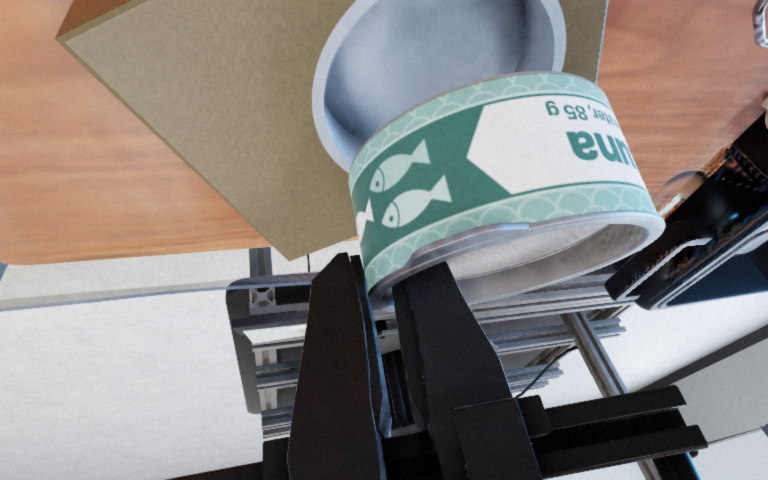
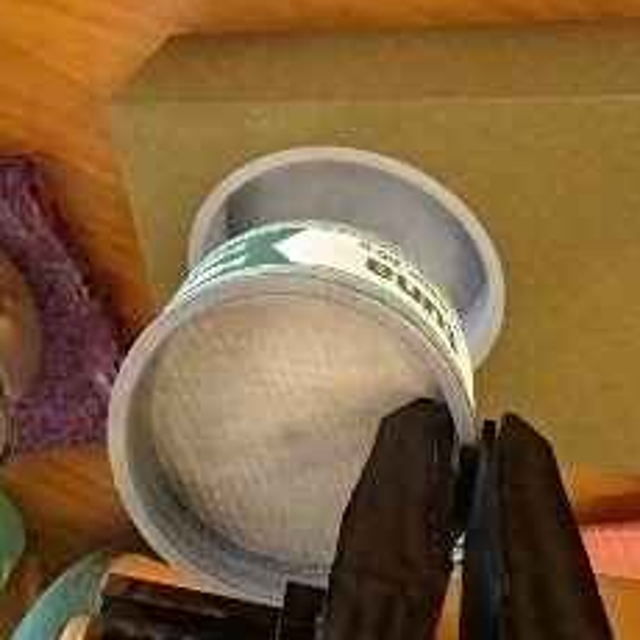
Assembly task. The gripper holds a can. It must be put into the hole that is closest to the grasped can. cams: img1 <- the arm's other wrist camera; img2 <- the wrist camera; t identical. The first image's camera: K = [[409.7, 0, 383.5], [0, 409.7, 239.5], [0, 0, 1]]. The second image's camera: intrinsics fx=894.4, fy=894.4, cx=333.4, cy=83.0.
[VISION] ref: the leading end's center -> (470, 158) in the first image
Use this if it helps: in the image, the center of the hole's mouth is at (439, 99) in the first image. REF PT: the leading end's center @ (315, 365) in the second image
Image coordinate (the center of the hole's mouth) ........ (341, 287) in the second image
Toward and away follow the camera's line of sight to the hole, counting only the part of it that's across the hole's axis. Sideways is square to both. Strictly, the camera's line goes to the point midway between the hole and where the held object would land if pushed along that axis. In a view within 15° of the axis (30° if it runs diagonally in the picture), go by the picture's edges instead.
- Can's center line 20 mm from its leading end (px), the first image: (492, 229)
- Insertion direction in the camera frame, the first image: [-0.22, -0.79, 0.58]
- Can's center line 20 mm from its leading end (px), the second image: (299, 418)
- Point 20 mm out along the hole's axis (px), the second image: (323, 346)
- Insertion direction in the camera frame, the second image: [0.20, -0.44, 0.88]
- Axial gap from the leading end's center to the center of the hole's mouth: 25.9 mm
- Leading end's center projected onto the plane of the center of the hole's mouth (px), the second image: (339, 286)
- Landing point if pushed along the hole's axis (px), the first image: (441, 99)
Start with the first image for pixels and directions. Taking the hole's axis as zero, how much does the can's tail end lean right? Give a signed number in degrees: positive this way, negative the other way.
-9
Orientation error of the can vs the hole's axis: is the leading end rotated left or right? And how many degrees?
Right, 9°
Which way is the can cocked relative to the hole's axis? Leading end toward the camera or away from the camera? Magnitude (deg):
Toward, 14°
